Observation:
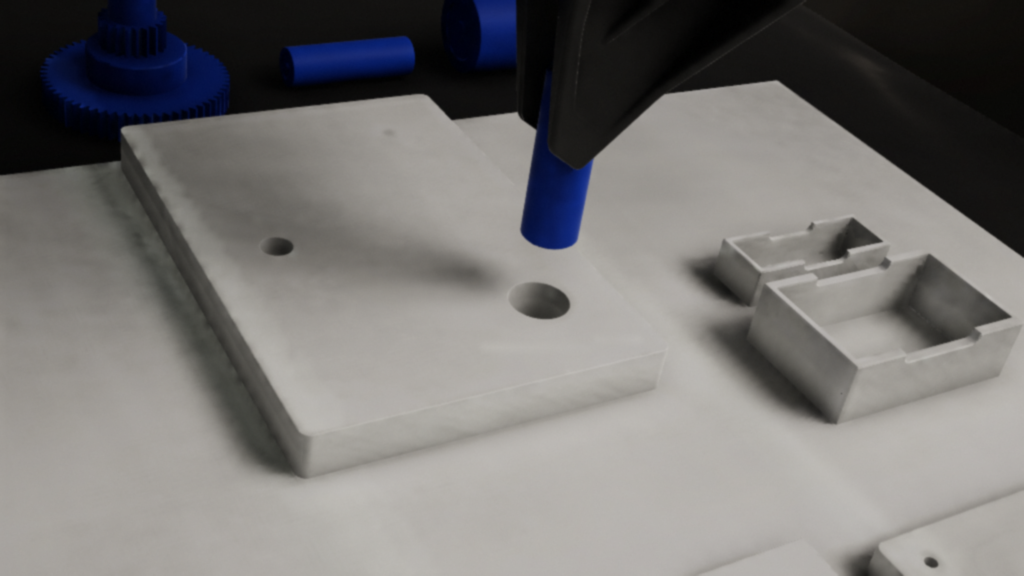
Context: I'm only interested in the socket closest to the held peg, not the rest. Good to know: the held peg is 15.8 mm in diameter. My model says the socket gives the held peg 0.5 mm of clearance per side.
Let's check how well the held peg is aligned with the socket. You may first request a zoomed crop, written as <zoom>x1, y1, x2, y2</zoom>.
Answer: <zoom>460, 160, 690, 390</zoom>
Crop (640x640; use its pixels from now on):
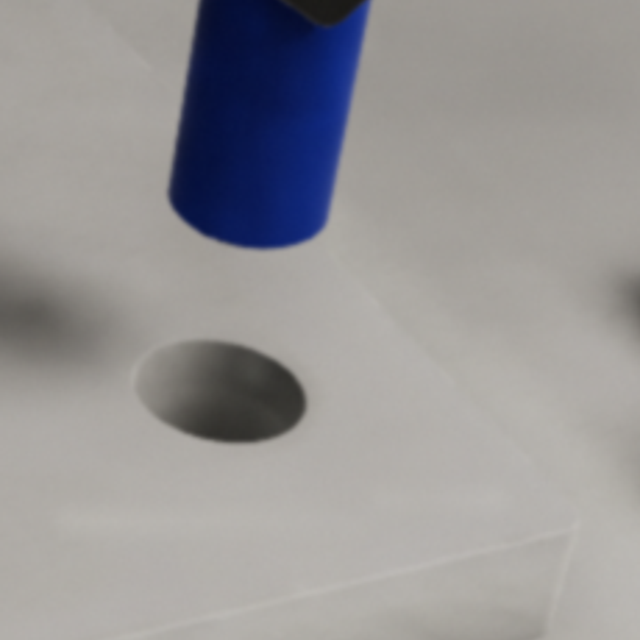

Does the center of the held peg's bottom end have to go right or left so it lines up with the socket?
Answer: Right

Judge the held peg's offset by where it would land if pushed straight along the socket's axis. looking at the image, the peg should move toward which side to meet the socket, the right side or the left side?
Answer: the right side

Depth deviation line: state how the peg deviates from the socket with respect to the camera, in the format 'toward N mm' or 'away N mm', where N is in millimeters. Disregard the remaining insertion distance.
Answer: away 5.2 mm

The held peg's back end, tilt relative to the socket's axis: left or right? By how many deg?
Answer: Left, 1°
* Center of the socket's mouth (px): (219, 389)
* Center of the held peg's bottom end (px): (247, 206)
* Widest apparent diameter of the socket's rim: 174 px
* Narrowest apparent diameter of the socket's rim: 98 px
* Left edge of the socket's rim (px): (134, 372)
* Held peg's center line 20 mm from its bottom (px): (279, 29)
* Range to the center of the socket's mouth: 35.4 cm
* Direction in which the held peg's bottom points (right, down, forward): [-0.13, 0.81, 0.58]

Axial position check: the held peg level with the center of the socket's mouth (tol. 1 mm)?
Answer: No
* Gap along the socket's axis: 18.2 mm
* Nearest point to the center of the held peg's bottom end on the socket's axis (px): (250, 235)
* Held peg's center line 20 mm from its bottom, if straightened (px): (283, 28)
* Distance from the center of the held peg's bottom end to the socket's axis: 5.3 mm
